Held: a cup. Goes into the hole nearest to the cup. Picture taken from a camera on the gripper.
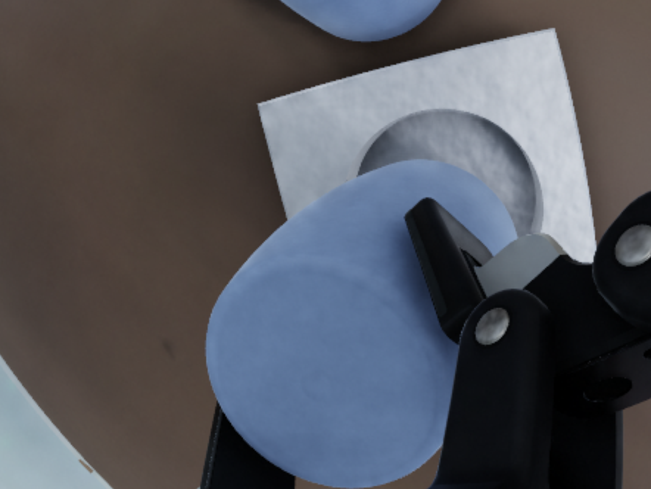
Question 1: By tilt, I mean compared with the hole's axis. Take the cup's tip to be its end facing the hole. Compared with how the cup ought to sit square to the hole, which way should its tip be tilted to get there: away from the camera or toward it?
Toward it
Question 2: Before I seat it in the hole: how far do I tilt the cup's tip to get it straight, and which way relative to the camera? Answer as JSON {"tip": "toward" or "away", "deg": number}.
{"tip": "toward", "deg": 2.6}
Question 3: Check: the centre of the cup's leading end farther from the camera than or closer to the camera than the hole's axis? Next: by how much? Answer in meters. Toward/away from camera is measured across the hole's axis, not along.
farther, 0.019 m
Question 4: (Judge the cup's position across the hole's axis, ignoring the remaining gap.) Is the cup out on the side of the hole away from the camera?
Yes
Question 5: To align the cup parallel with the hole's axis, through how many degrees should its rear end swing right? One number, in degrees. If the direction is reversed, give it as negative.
6.0
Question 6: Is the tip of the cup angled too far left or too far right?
Too far right
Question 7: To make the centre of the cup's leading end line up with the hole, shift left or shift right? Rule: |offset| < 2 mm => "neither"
right
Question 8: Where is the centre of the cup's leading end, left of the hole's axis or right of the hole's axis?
left
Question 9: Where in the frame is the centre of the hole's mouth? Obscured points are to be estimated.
(441, 212)
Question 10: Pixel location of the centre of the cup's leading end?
(420, 258)
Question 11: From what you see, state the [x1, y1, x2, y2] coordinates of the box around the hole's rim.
[341, 108, 542, 306]
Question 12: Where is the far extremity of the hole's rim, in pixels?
(414, 303)
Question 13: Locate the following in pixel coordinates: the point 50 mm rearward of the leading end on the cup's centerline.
(388, 299)
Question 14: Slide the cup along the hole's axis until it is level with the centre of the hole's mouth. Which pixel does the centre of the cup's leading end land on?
(422, 254)
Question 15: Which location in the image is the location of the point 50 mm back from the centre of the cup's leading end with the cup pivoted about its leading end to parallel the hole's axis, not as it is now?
(403, 311)
